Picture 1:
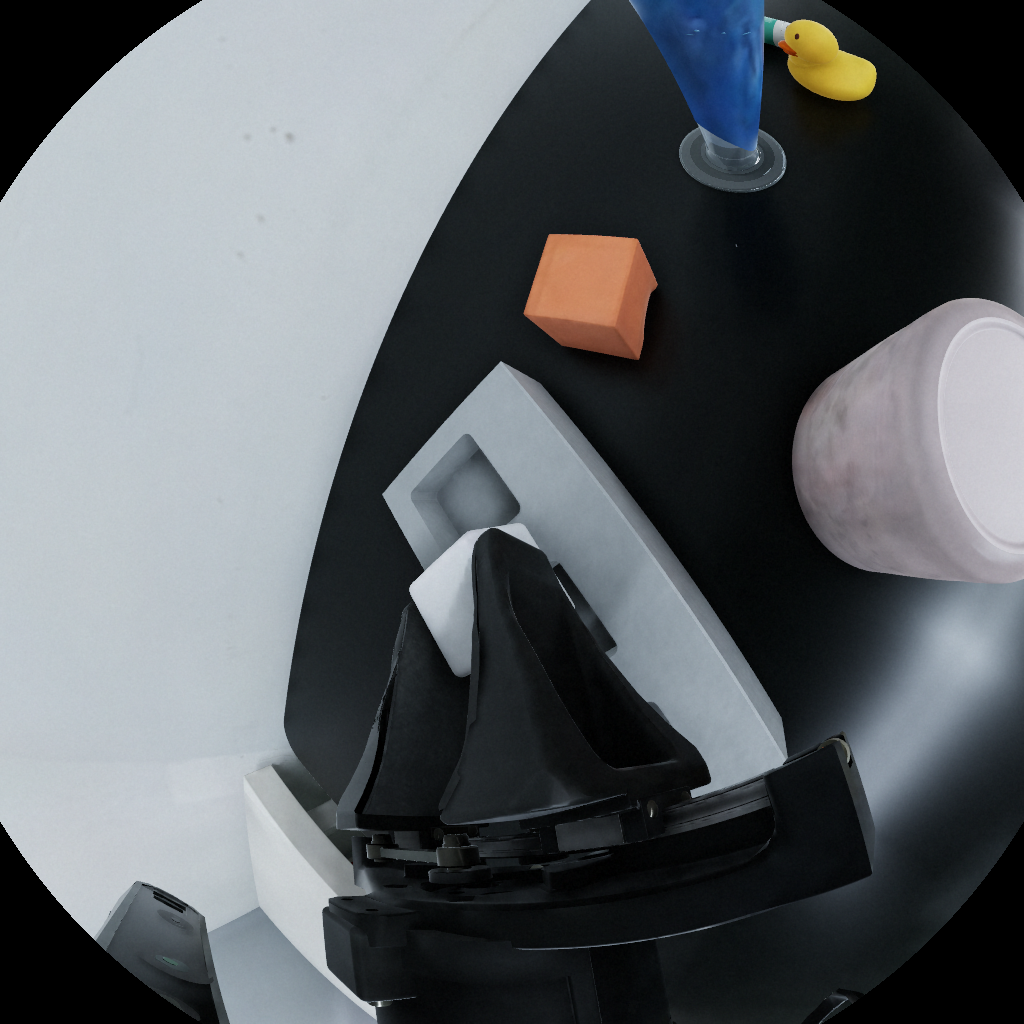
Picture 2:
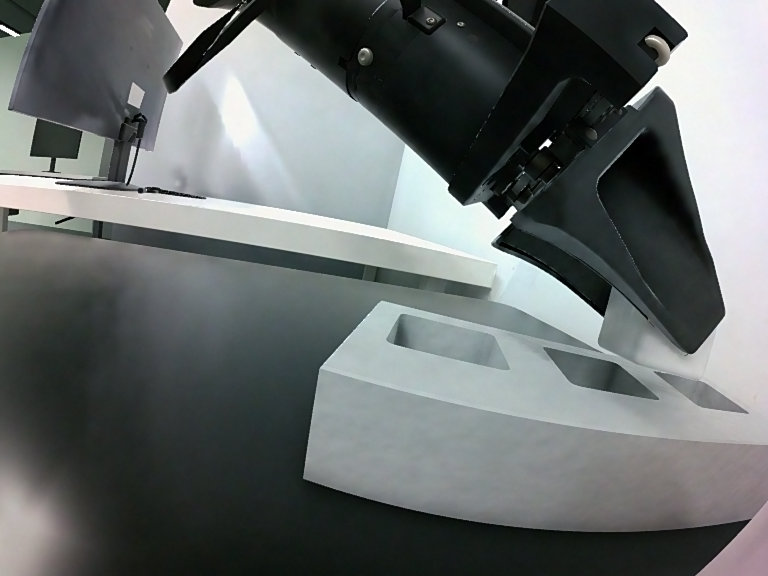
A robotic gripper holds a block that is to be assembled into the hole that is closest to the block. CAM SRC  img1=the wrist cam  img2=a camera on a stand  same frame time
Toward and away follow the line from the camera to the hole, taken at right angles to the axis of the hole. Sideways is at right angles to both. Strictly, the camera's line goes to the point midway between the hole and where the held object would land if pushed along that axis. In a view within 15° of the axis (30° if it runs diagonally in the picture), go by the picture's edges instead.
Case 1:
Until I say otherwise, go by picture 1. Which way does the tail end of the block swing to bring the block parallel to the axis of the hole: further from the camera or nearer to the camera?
Nearer

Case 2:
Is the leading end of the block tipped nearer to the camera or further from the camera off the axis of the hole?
Nearer

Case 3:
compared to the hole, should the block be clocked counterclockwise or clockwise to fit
counterclockwise

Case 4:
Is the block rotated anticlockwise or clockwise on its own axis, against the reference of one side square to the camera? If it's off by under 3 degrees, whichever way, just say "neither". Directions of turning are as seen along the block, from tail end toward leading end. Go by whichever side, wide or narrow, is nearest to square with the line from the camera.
Anticlockwise
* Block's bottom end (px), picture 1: [516, 590]
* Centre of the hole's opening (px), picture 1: [546, 632]
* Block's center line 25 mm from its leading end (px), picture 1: [465, 609]
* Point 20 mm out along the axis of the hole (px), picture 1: [517, 651]
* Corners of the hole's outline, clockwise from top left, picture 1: [480, 614], [556, 556], [621, 650], [536, 698]
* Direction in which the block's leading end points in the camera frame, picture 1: [0.58, -0.06, 0.81]
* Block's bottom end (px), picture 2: [646, 364]
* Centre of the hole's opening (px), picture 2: [598, 372]
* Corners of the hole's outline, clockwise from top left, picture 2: [540, 345], [616, 362], [662, 401], [571, 384]
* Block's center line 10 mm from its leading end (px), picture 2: [654, 337]
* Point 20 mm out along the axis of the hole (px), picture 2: [616, 318]
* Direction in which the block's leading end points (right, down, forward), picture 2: [-0.25, 0.96, 0.08]
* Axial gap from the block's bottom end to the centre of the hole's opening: 7.5 mm
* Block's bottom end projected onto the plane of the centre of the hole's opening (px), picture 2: [639, 383]
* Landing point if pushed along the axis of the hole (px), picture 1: [527, 585]
